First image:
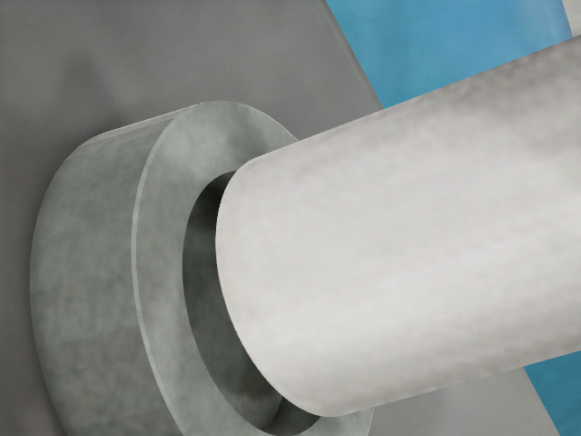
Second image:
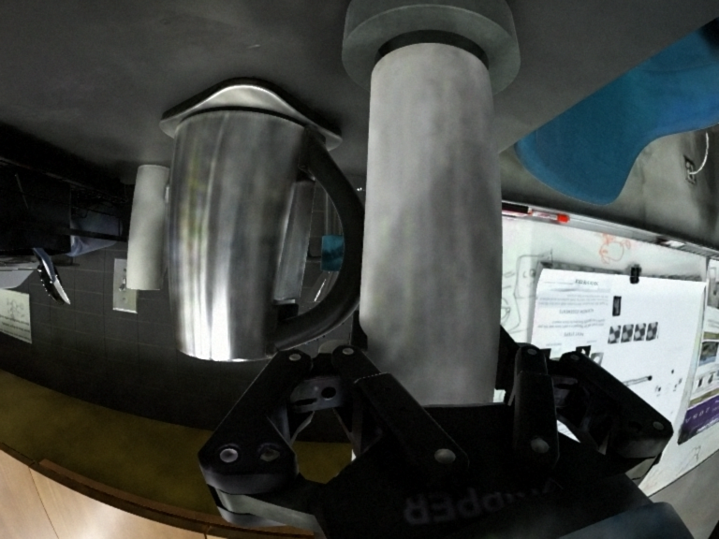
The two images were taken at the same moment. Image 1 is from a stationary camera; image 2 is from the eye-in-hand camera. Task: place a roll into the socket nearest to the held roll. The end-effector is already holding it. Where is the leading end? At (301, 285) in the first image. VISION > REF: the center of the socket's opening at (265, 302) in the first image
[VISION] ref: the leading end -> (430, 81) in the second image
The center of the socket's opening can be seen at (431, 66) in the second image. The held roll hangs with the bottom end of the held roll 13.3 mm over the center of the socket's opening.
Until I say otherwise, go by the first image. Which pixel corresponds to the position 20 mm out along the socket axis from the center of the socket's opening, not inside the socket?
(332, 286)
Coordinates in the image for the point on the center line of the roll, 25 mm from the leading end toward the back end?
(385, 257)
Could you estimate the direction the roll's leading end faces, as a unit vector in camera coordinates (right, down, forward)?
[-0.78, 0.28, 0.56]
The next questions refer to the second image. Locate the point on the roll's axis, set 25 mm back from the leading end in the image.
(431, 118)
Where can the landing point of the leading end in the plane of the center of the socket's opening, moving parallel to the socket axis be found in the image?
(429, 62)
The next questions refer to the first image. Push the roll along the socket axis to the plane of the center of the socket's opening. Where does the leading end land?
(256, 296)
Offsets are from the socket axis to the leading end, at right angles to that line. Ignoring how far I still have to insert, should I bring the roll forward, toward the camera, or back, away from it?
I should bring it back.
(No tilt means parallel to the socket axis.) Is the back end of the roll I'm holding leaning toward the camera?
Yes.
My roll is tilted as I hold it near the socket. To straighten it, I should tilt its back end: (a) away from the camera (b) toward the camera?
a
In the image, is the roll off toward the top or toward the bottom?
Top
